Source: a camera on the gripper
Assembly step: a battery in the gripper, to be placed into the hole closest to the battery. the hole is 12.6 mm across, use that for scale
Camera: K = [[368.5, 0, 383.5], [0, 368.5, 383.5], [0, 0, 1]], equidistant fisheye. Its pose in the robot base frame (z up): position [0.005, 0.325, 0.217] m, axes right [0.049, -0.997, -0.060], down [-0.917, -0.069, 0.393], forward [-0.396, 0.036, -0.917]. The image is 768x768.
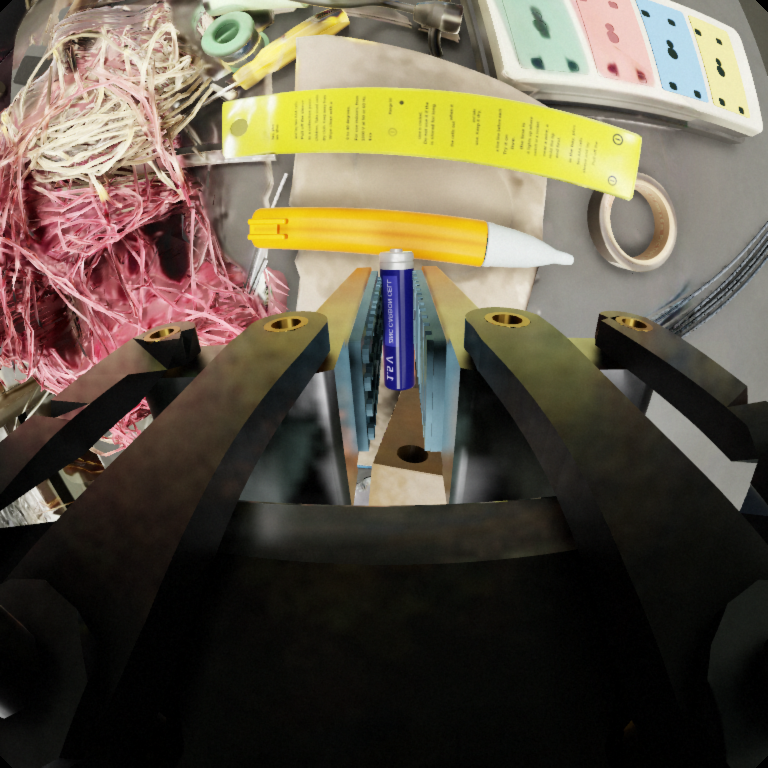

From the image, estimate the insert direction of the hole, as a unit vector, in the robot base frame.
[-1.00, 0.04, 0.00]
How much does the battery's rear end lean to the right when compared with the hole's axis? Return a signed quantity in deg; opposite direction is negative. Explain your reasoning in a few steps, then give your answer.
Leading end at (399,384)
30 mm back along its center line: (397,295)
If it were straight, that would be at (409,295)
The difference has a component of 11.9 px to the left
At about 3.26 px/mm, that's 11.9 / 3.26 = 3.7 mm
Its rear end leans asin(3.7 / 30) = 7° that way, so its leading end points to the right
Answer: -7
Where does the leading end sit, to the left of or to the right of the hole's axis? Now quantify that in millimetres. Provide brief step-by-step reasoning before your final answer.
Leading end at (399,384), hole at (412,453)
Gap along the axis ≈ 32.2 mm
Pushed straight in, it lands at (390,463)
Its miss has a component of 20.5 px to the left
Scale that way ≈ 2.61 px/mm
Offset = 20.5 / 2.61 = 7.9 mm
Answer: Left, 7.9 mm
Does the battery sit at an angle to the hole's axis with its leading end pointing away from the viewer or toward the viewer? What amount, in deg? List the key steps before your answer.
Leading end at (399,384)
30 mm back along its center line: (397,295)
If it were straight, that would be at (409,295)
The difference has a component of 0.3 px toward the viewer
At about 0.55 px/mm, that's 0.3 / 0.55 = 0.5 mm
Its rear end leans asin(0.5 / 30) = 1° that way, so its leading end points away from the viewer
Answer: Away, 1 degree
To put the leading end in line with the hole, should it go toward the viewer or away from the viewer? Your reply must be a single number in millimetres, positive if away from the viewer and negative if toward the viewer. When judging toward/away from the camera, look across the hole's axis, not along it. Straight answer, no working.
8.6
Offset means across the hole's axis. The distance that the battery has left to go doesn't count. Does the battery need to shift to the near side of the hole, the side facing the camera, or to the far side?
far
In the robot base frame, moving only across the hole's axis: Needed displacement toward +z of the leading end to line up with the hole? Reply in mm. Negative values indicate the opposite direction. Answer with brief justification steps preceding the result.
Move to the right ≈ 7.9 mm, along [-0.04, -1.00, 0.06]
Move away from the viewer ≈ 8.6 mm, along [0.00, -0.06, -1.00]
z: 7.9 × 0.06 + 8.6 × -1.0 = -8.1 mm
Answer: -8.1
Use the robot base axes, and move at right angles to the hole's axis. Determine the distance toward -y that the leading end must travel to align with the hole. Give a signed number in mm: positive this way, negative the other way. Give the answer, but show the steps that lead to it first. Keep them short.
Move to the right ≈ 7.9 mm, along [-0.04, -1.00, 0.06]
Move away from the viewer ≈ 8.6 mm, along [0.00, -0.06, -1.00]
y: 7.9 × -1.0 + 8.6 × -0.06 = -8.4 mm
Answer: 8.4
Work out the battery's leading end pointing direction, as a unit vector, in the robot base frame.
[-1.00, -0.09, -0.01]
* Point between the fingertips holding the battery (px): (397,305)
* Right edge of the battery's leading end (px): (415,385)
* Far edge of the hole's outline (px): (413,445)
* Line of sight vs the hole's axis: 56 degrees
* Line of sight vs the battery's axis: 66 degrees
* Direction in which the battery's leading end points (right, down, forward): [0.04, 0.92, 0.40]
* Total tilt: 7 degrees
